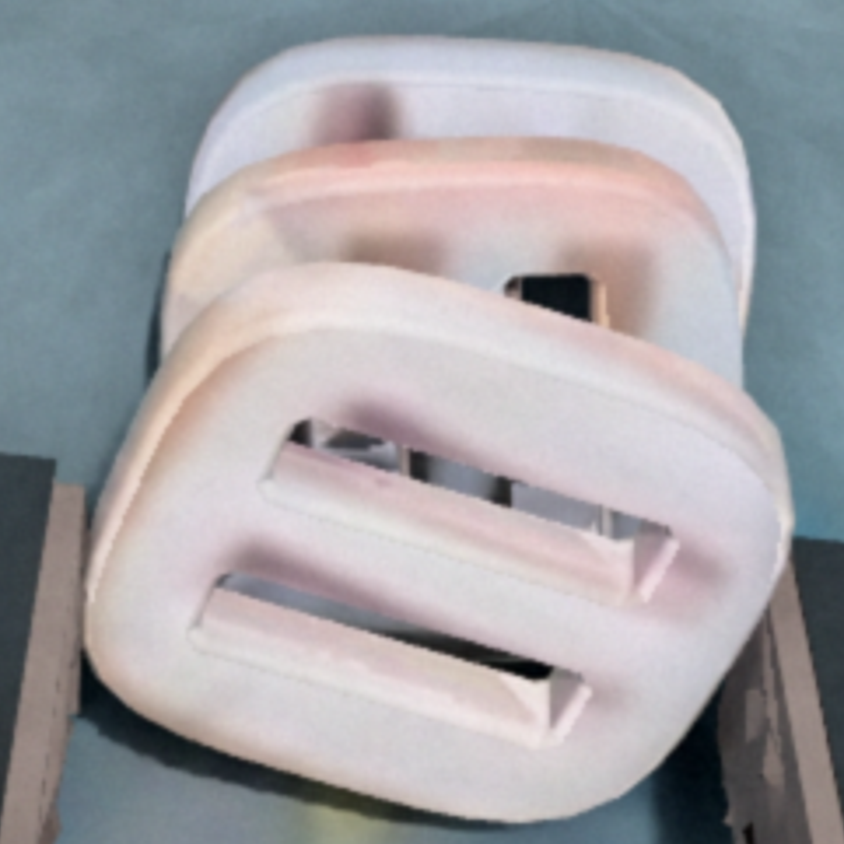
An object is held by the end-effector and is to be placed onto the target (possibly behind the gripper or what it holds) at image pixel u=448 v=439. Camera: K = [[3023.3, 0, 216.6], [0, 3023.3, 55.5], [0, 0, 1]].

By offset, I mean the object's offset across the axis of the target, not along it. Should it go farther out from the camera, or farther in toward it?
Farther out from the camera, 3.1 mm.

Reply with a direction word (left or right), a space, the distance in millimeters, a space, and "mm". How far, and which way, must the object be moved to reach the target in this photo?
right 1.4 mm

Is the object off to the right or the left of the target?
It's off to the left.

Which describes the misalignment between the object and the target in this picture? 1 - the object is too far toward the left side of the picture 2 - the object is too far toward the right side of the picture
1

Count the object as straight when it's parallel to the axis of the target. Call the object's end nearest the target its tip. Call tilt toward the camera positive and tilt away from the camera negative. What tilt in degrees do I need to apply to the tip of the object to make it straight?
-5°

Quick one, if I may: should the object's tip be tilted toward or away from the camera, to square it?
Away

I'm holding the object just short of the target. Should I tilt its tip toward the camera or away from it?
Away from the camera.
